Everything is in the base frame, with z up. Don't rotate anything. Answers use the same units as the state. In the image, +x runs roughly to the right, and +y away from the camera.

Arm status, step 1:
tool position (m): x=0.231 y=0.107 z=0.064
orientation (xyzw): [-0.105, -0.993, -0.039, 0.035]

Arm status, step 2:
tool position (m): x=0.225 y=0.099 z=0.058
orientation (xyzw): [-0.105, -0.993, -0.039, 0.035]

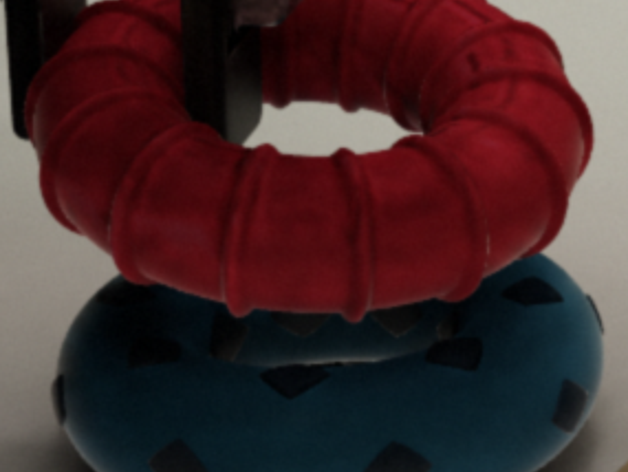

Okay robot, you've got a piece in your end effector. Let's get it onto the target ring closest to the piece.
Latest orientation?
[-0.105, -0.993, -0.039, 0.035]

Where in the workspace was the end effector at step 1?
x=0.231 y=0.107 z=0.064

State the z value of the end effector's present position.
0.058 m
